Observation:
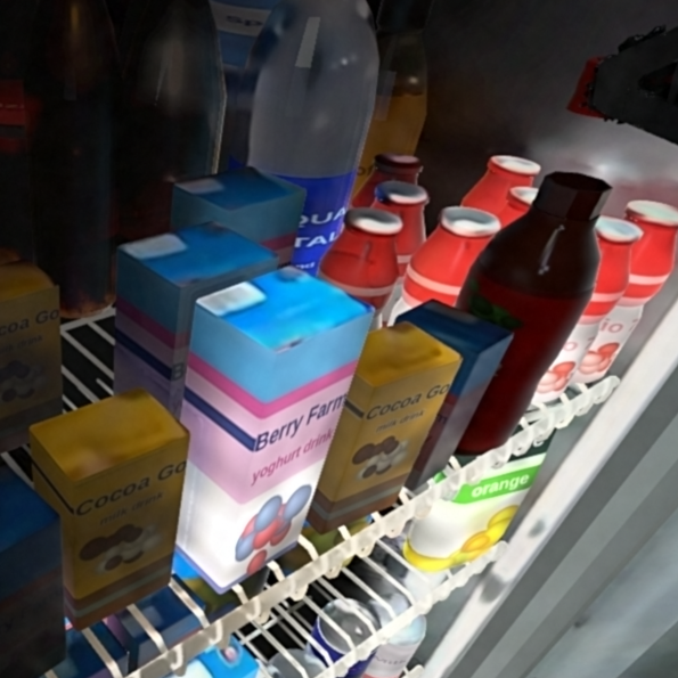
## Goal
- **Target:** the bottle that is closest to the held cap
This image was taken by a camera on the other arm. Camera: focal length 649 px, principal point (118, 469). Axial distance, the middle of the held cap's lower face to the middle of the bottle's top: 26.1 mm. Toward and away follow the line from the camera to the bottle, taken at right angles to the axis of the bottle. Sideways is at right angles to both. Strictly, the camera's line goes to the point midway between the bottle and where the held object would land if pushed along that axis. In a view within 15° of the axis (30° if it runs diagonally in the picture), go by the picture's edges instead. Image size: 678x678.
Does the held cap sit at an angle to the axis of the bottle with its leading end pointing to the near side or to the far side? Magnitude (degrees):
near side, 1°
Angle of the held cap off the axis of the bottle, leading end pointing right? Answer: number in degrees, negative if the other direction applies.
3
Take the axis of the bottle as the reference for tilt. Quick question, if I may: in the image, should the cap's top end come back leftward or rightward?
It should come back 3° rightward.
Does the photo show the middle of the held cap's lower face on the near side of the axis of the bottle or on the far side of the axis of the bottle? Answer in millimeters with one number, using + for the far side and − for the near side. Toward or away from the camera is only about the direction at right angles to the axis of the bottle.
-2.2
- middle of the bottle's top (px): (577, 181)
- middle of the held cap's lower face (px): (611, 111)
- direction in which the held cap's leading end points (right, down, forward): [0.01, 0.77, 0.64]
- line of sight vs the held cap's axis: 81°
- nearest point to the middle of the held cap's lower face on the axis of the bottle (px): (613, 110)
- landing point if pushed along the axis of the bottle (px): (576, 182)
